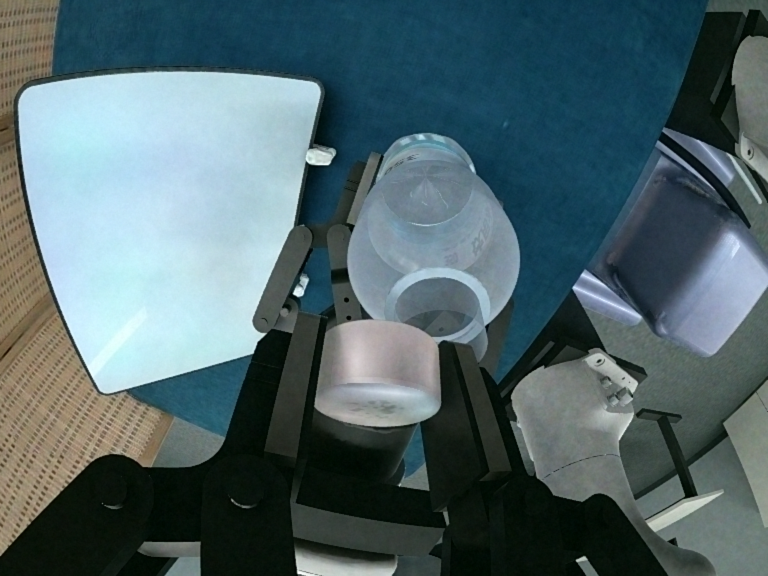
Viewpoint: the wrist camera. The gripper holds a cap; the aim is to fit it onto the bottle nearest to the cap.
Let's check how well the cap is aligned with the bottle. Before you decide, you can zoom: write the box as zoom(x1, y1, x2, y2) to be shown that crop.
zoom(190, 110, 590, 510)
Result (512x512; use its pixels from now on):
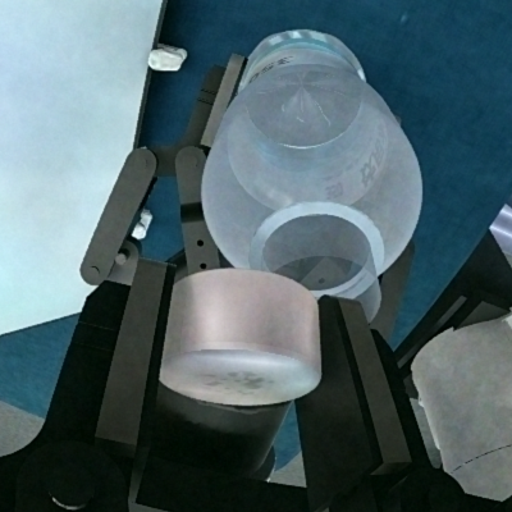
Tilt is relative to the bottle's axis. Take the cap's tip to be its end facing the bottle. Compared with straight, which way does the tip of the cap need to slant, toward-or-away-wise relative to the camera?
Away from the camera
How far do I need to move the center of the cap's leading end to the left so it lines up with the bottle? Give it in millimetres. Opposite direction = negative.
-15.5
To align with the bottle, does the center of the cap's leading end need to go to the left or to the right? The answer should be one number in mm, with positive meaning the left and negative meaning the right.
-15.5
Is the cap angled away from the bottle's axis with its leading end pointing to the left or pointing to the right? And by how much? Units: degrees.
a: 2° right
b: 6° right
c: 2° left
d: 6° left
c
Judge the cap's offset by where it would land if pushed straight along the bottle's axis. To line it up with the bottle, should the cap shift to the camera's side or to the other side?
the other side
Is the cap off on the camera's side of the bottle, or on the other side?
the camera's side
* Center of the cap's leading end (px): (240, 311)
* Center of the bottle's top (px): (316, 260)
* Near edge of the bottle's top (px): (322, 201)
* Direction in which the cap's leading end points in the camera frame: [0.04, -0.77, 0.64]
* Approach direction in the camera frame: [0.08, -0.58, 0.81]
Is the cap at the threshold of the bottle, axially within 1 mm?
No
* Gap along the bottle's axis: 17.2 mm
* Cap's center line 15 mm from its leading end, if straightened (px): (232, 373)
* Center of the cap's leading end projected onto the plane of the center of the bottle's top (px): (248, 255)
